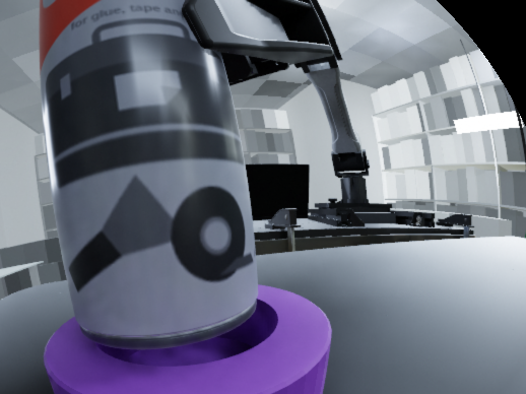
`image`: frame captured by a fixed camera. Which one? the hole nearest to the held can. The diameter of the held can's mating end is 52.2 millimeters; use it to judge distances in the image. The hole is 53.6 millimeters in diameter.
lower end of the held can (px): (167, 309)
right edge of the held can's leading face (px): (252, 297)
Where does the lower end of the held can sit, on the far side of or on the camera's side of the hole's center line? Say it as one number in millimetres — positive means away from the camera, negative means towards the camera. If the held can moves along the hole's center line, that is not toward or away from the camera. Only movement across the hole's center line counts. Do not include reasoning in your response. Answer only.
0.5
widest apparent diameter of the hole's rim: 185 px
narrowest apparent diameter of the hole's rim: 72 px
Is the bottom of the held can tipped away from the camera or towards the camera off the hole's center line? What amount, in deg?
towards, 1 deg
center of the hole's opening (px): (184, 318)
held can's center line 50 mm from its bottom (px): (141, 136)
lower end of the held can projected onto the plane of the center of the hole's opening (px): (168, 319)
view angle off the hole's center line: 69 deg
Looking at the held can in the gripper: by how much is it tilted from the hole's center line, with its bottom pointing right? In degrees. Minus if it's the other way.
1
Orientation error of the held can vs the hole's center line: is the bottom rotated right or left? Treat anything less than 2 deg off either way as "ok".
ok
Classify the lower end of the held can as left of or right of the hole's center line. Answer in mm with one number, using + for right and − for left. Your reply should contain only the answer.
-4.7
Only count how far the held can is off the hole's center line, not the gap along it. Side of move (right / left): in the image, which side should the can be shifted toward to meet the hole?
Right
